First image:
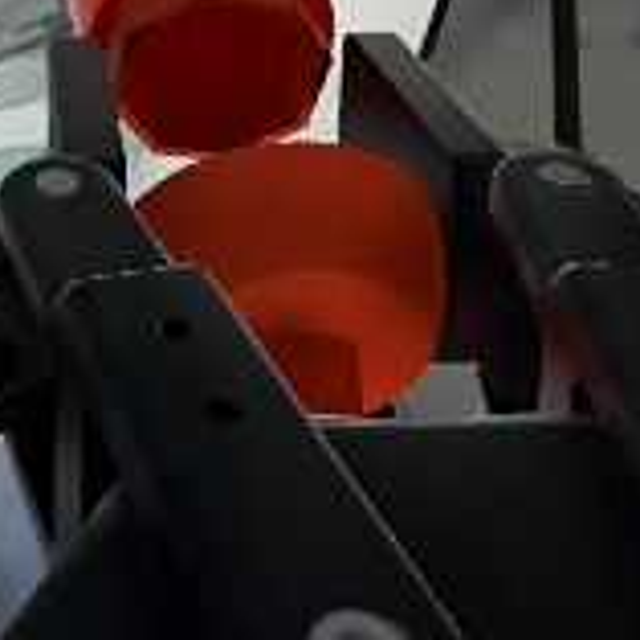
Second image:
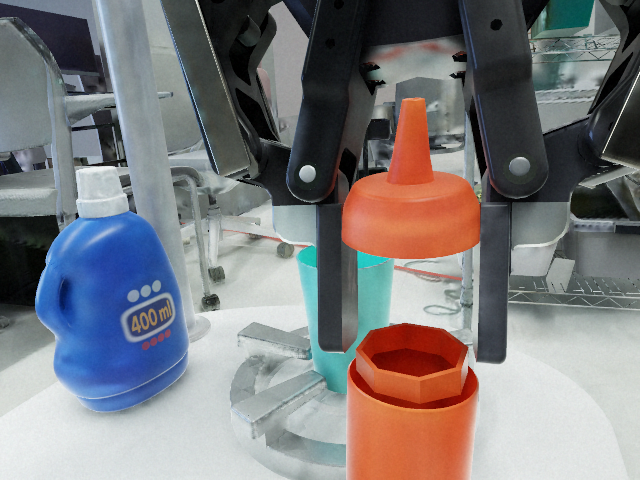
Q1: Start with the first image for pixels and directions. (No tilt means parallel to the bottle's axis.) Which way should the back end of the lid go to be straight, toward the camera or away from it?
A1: Toward the camera, by 6°.

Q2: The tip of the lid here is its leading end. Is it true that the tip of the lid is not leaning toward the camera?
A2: No

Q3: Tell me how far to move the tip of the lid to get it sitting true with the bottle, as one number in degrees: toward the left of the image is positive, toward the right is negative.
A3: 2°

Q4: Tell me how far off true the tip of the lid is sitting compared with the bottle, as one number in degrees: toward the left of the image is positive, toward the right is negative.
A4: -2°

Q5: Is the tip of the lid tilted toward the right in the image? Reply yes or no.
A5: yes

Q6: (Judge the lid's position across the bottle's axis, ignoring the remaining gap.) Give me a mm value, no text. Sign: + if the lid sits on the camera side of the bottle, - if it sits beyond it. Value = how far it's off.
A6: 3.5

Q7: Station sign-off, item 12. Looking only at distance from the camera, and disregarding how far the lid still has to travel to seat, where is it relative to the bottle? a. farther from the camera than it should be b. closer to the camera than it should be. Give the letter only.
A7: b
